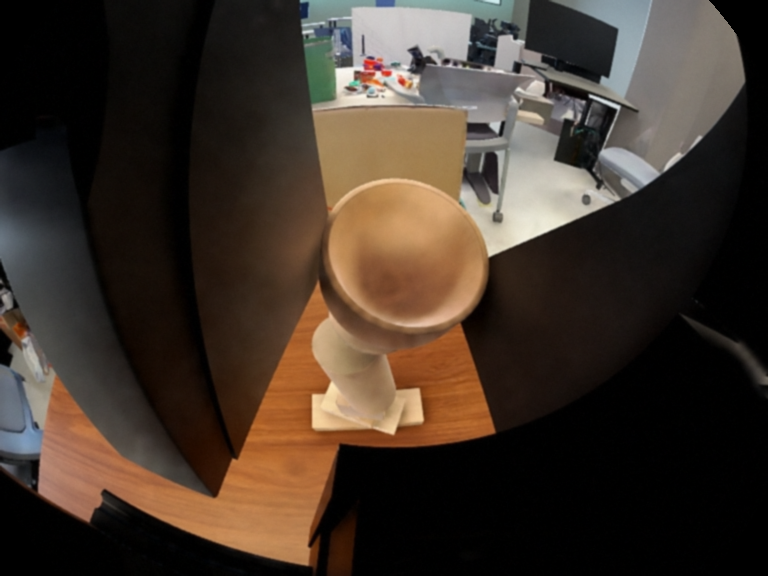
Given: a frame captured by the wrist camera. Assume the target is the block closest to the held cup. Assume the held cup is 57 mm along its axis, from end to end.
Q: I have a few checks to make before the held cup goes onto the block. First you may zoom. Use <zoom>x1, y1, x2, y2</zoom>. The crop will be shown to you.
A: <zoom>200, 130, 540, 470</zoom>
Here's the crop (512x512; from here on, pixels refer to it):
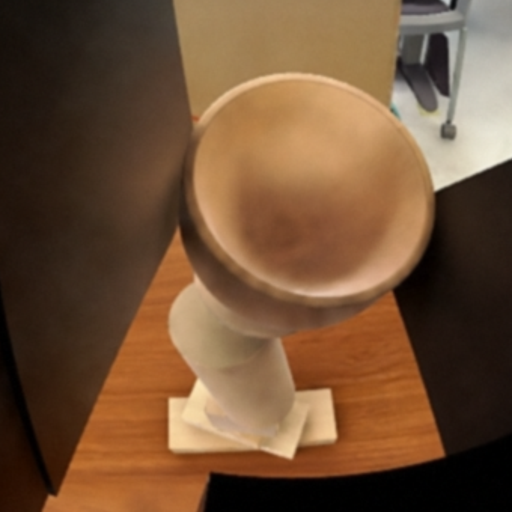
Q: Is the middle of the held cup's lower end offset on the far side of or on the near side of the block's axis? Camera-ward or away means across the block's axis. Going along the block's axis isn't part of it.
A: far side
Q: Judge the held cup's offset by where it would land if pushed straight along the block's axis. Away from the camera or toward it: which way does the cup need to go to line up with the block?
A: toward
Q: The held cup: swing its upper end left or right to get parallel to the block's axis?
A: left
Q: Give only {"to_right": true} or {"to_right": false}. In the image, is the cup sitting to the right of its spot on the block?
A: {"to_right": true}
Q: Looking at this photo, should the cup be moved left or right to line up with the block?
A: It should be moved left.
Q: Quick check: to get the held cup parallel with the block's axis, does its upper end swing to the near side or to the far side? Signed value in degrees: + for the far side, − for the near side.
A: 18
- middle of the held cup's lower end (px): (264, 267)
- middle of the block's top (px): (220, 318)
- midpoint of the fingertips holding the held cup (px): (289, 201)
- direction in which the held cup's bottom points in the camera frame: [-0.19, 0.33, 0.92]
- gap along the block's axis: 11.7 mm
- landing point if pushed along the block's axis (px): (265, 288)
